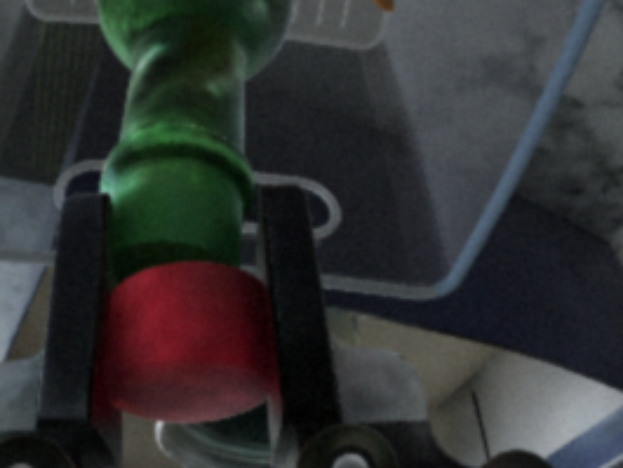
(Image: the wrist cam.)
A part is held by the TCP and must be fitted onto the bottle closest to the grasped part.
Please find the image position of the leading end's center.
x=188, y=306
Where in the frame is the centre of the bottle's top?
x=168, y=287
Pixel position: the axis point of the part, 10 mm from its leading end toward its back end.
x=190, y=368
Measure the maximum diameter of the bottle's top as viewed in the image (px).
141
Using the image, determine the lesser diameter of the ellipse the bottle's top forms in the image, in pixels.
85
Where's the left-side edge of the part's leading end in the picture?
x=105, y=306
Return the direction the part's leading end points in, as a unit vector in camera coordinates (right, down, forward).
[-0.01, -0.86, 0.50]
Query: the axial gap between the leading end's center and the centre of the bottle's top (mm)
3.4
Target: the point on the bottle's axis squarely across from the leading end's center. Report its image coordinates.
x=166, y=305
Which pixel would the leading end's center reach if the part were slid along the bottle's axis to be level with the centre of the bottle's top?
x=189, y=288
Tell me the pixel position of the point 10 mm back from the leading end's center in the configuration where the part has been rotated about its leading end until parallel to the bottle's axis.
x=184, y=365
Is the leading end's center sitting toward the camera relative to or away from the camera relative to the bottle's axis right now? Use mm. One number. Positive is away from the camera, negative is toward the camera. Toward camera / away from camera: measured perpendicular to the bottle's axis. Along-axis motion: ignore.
-0.3
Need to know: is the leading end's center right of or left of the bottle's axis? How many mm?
3.2 mm right
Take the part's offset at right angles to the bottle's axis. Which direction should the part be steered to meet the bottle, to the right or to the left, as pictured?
It should be steered to the left.
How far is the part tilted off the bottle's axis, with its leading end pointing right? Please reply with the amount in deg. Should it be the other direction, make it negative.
-5.7
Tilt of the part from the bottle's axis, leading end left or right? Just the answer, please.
Left
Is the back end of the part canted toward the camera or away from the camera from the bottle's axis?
Away
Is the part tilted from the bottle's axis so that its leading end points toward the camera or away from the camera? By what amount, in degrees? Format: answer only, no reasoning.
4.6° toward
